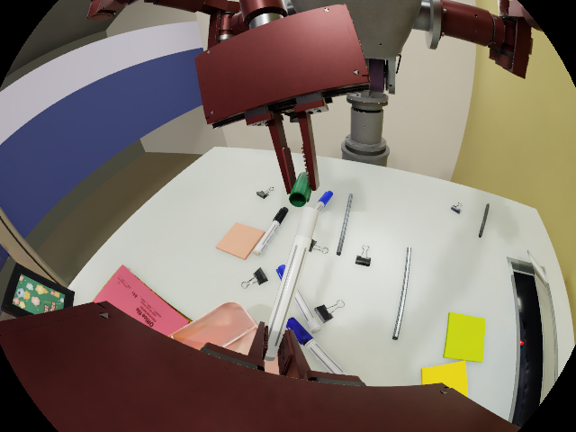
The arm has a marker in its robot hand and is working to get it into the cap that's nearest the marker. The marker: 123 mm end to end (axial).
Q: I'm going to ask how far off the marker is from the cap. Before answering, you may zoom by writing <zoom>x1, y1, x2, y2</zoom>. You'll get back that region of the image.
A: <zoom>250, 180, 350, 280</zoom>
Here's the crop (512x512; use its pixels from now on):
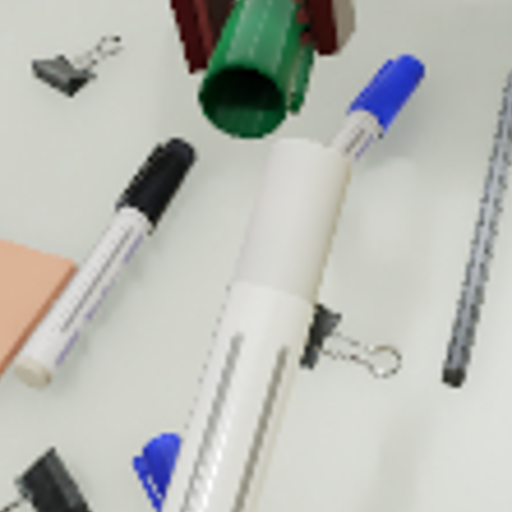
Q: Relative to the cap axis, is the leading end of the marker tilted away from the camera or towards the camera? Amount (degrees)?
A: Towards, 34°
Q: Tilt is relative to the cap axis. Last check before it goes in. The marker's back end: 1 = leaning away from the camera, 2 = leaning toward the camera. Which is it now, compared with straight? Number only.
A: 1
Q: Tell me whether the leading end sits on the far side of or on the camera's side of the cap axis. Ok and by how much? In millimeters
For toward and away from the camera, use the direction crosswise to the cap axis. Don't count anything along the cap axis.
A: Camera's side, 5.8 mm
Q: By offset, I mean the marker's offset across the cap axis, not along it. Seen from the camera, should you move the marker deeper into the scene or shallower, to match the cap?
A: Deeper
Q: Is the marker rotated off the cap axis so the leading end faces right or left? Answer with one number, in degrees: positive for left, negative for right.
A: -1
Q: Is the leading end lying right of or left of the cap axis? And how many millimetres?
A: Right, 13.3 mm
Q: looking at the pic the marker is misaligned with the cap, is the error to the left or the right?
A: to the right
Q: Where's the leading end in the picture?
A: (312, 154)
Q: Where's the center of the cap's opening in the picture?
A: (243, 101)
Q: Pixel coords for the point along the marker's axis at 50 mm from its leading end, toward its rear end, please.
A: (223, 462)
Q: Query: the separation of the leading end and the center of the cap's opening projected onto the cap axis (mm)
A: 17.3 mm
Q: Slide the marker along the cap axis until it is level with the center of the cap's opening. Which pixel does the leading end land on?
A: (325, 95)
